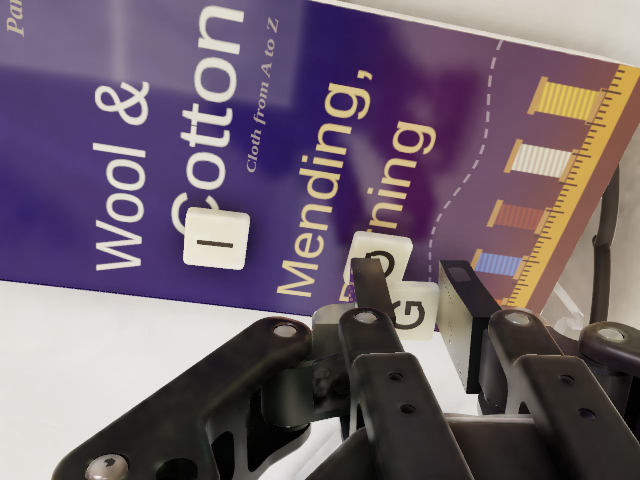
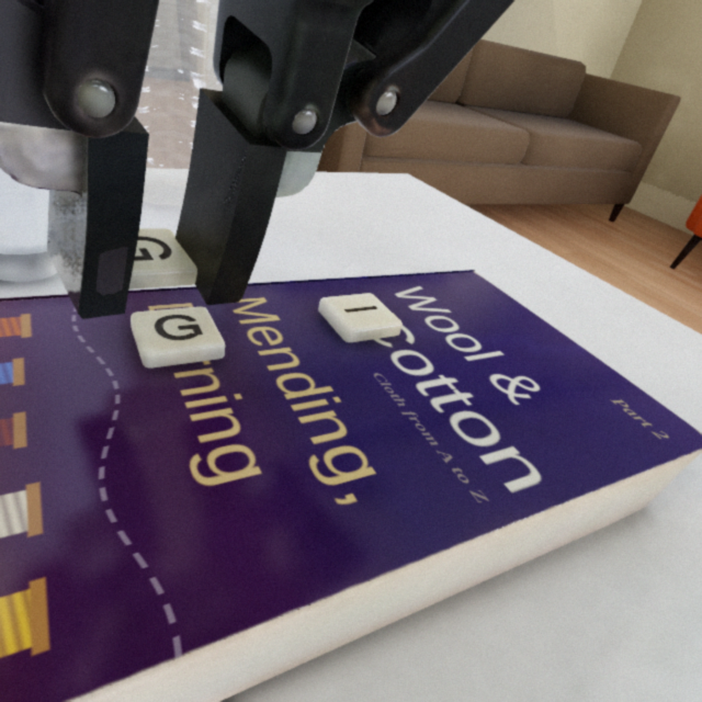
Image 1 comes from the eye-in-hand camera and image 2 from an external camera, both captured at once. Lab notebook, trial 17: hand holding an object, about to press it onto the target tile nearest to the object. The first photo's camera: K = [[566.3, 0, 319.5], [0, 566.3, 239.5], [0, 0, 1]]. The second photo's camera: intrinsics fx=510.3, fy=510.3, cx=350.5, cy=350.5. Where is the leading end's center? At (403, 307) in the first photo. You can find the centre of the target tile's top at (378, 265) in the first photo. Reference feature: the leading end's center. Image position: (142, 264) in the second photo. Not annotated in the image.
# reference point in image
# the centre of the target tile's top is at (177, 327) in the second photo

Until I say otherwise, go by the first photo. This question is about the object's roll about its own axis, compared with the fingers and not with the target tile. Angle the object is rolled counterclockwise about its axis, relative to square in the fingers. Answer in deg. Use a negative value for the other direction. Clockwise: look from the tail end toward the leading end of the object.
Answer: -2

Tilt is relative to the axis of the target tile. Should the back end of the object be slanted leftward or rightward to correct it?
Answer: It should be slanted rightward.

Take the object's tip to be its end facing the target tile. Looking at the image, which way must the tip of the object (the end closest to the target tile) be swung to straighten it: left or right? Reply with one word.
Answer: left

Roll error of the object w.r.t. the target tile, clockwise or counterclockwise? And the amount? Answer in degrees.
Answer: 8° counterclockwise

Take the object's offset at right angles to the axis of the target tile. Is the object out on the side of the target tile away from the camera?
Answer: Yes

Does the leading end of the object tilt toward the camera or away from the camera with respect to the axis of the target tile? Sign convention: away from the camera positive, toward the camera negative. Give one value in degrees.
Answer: 8

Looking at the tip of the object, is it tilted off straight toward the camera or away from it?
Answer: Away

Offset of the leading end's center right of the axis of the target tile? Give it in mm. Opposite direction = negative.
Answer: 3.9

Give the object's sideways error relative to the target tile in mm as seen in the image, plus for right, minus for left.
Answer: +3.9 mm

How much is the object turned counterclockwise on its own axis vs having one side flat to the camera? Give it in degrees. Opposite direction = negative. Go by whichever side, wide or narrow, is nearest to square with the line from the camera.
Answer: -19
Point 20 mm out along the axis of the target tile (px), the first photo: (389, 303)
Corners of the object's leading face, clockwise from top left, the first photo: (375, 279), (438, 281), (430, 334), (369, 332)
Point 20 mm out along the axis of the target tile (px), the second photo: (177, 252)
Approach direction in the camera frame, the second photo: [-0.19, 0.82, 0.55]
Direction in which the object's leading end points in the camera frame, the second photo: [-0.31, 0.76, 0.57]
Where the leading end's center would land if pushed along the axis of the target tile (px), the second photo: (145, 320)
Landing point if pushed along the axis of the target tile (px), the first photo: (394, 278)

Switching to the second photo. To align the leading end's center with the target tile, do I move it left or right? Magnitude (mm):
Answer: 7.5 mm right
